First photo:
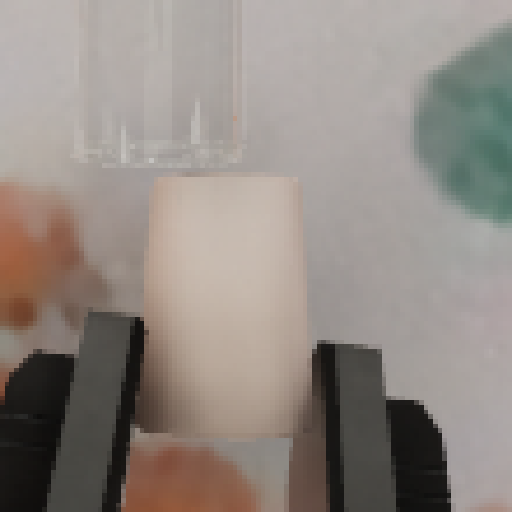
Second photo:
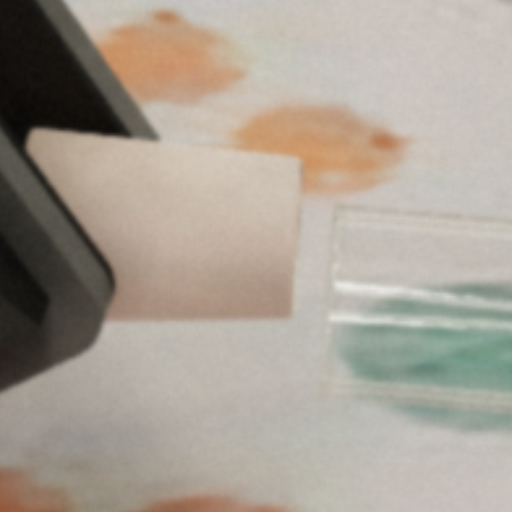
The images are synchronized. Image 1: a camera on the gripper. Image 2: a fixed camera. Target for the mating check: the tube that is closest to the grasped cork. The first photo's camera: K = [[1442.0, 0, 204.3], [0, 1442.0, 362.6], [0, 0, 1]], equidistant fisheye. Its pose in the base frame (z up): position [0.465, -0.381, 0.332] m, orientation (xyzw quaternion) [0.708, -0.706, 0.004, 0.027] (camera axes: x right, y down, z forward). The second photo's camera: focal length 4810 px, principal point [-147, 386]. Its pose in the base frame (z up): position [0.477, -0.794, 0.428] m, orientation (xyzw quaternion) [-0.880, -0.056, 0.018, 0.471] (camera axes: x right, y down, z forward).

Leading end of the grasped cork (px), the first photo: [226, 178]
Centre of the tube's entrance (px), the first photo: [158, 158]
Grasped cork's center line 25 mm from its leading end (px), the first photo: [224, 411]
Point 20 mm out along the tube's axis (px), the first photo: [157, 332]
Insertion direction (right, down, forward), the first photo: [0.00, -1.00, -0.03]
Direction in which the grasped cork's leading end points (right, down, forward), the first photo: [0.01, -1.00, -0.07]
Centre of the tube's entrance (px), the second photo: [326, 300]
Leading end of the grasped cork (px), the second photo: [298, 238]
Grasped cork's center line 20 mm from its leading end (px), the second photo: [95, 228]
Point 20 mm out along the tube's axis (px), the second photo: [128, 284]
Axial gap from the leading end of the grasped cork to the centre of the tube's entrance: 3.3 mm
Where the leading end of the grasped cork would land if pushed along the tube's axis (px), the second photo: [332, 241]
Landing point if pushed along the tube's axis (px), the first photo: [226, 147]
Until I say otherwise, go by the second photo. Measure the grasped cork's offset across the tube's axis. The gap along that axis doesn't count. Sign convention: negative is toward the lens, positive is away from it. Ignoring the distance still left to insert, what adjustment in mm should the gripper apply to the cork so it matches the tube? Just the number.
12.2
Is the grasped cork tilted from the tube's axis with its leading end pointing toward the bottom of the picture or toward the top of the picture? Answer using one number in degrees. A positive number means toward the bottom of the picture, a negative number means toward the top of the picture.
-1.8
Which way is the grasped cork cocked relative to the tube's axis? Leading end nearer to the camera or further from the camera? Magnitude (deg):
Nearer, 1.4°
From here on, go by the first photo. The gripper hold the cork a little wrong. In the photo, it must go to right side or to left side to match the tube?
Left side
